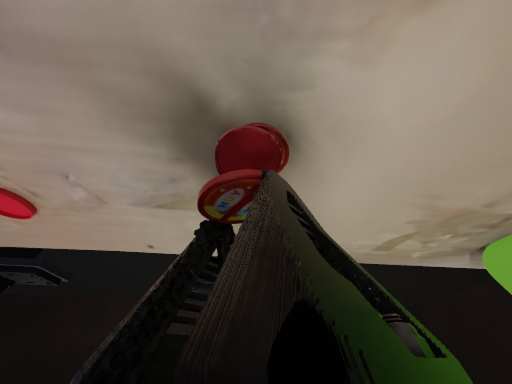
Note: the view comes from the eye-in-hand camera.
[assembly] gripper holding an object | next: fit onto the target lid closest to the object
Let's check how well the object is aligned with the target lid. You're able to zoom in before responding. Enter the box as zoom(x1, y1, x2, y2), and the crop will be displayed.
zoom(160, 80, 320, 240)
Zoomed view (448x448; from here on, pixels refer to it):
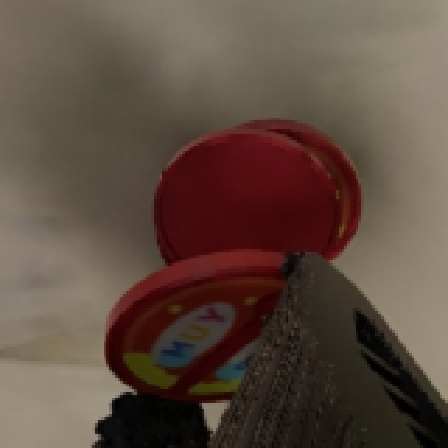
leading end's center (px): (228, 332)
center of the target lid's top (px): (247, 226)
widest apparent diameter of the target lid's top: 187 px
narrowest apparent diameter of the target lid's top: 159 px
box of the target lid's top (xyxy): [153, 133, 340, 295]
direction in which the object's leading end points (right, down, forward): [-0.20, -0.80, 0.57]
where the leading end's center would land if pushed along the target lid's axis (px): (239, 232)
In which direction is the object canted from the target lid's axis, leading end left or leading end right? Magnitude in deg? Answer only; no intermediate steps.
13° left
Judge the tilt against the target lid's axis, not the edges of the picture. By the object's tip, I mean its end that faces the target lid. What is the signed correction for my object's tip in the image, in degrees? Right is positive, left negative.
13°
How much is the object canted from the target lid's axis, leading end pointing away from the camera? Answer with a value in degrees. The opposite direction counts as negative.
-9
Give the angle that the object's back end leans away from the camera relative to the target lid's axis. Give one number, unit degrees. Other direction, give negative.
9
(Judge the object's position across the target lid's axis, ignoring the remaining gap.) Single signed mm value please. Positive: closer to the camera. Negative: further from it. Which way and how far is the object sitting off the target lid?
-2
